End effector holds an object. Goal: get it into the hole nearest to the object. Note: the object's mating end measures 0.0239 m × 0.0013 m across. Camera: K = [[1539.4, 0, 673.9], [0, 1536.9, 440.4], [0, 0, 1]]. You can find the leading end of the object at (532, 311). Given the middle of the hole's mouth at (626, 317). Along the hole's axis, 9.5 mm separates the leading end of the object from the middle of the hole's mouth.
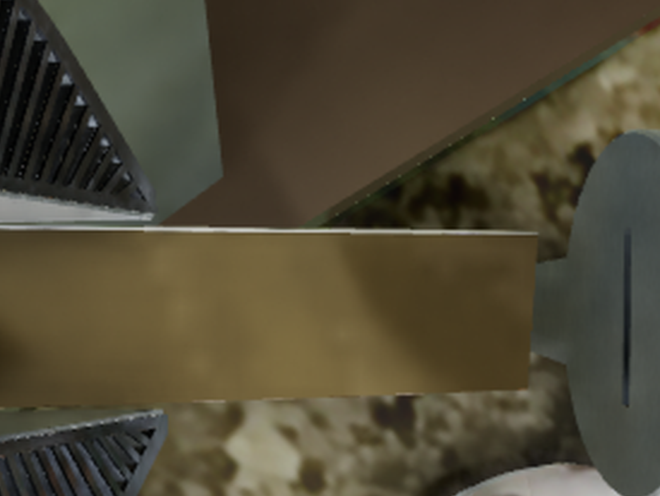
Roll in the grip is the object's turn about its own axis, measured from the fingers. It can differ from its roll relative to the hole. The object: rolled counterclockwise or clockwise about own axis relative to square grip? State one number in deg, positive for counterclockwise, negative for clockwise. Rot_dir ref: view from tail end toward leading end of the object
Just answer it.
-14
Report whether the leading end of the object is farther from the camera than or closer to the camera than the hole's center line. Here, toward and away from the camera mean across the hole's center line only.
Farther
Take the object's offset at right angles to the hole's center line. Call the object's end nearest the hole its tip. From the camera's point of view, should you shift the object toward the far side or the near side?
The near side
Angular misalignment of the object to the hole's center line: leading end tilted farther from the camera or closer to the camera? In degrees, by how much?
0°
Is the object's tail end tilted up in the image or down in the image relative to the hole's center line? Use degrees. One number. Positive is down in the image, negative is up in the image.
0
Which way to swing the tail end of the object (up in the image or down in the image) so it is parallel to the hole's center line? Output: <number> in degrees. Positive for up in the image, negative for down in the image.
0
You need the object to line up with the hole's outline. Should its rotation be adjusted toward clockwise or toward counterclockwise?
It should be adjusted toward counterclockwise.
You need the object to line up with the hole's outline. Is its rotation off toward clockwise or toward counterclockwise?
It's off toward clockwise.
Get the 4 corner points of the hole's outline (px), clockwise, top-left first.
(624, 229), (631, 229), (629, 406), (622, 405)
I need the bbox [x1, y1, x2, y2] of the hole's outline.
[622, 229, 631, 406]
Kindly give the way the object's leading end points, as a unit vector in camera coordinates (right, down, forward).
[0.91, -0.04, 0.42]
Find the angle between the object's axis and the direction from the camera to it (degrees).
70°
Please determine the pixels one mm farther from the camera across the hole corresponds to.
2.7
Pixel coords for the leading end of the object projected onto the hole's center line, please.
(563, 317)
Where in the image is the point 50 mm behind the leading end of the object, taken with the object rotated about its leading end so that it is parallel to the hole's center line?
(175, 311)
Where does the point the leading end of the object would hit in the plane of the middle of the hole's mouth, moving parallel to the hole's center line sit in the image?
(592, 311)
